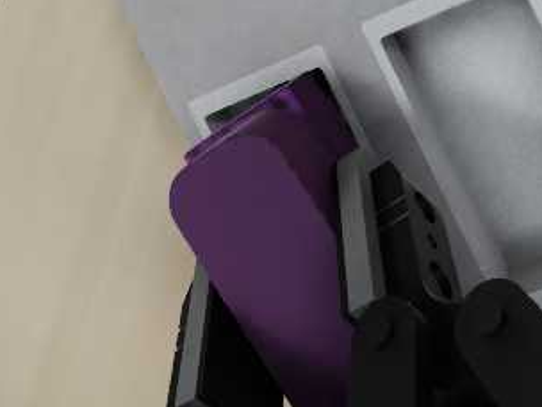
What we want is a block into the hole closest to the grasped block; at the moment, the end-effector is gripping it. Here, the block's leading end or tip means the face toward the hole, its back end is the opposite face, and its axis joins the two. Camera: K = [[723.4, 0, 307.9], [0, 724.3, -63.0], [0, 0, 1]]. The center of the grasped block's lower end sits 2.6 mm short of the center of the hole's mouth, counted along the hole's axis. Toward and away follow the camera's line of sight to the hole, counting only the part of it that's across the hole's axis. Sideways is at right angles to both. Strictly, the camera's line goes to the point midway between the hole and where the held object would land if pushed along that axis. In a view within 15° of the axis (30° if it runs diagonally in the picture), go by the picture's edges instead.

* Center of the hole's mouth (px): (319,214)
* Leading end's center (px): (332,215)
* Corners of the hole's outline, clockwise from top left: (203,117), (320,64), (445,319), (319,357)
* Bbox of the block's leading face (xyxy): [209, 67, 467, 362]
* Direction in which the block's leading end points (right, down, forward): [0.29, -0.06, 0.96]
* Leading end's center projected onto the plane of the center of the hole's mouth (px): (334,210)
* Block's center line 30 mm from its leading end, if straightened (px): (294,286)
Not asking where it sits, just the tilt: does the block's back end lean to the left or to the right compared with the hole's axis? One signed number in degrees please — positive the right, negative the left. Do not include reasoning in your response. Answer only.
-1.6
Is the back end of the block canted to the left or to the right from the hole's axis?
Left
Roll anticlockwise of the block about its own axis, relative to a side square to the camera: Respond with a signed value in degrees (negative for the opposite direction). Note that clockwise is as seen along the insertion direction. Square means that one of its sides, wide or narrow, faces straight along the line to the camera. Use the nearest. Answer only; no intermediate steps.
-24.3
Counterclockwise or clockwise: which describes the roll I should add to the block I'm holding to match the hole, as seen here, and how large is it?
Clockwise, 9.5°.
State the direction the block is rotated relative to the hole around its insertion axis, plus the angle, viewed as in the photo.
counterclockwise, 9.5°
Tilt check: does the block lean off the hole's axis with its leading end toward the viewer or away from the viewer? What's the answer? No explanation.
Away
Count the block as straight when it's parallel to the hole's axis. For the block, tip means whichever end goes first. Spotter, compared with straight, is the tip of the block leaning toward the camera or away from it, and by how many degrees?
Away from the camera, 1.6°
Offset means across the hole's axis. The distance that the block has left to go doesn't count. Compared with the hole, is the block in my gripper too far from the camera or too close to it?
It's too close to the camera.
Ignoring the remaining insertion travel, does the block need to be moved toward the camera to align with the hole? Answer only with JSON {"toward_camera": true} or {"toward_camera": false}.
{"toward_camera": false}
